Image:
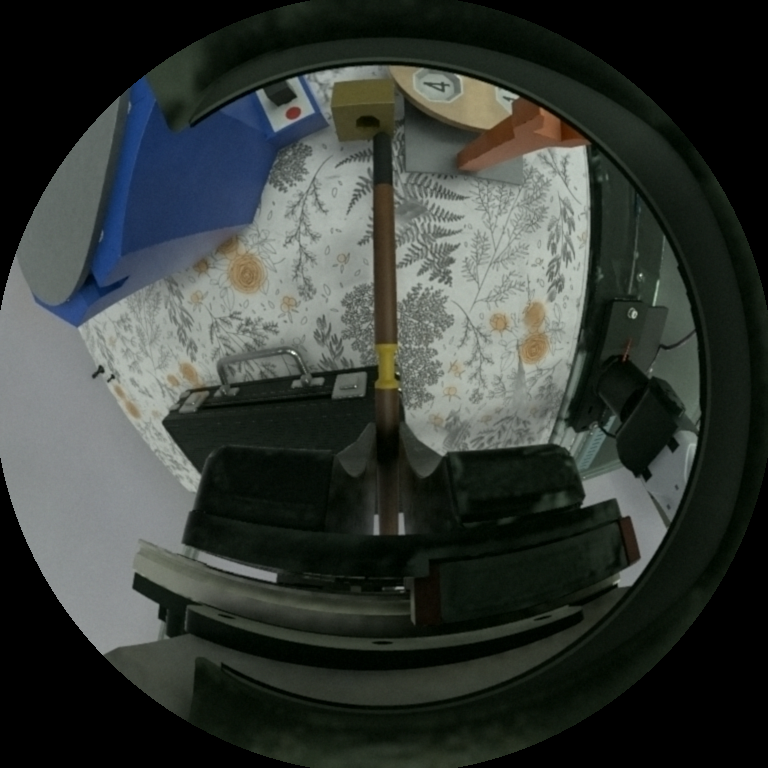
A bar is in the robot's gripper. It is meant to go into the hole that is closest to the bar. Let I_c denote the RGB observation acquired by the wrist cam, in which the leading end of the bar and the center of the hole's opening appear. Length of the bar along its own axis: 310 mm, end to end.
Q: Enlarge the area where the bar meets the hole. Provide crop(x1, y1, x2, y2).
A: crop(310, 70, 420, 180)
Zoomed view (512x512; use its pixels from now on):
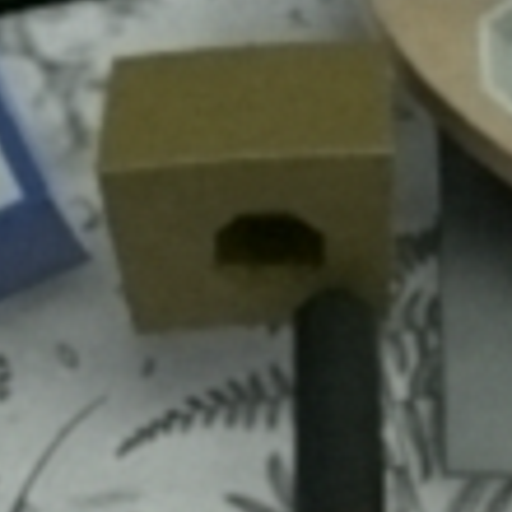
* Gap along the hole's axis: 2.3 mm
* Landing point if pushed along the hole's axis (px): x=335, y=296
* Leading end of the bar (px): x=335, y=306
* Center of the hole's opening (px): x=266, y=250

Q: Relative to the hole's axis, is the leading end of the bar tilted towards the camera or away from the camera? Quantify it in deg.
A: 0°

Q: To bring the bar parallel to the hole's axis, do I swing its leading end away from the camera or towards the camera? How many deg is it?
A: 0°

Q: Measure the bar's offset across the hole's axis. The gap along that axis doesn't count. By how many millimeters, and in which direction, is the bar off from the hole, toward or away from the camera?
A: 10.4 mm away from the camera

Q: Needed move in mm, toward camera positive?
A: 10.4 mm
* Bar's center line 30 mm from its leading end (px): x=338, y=445
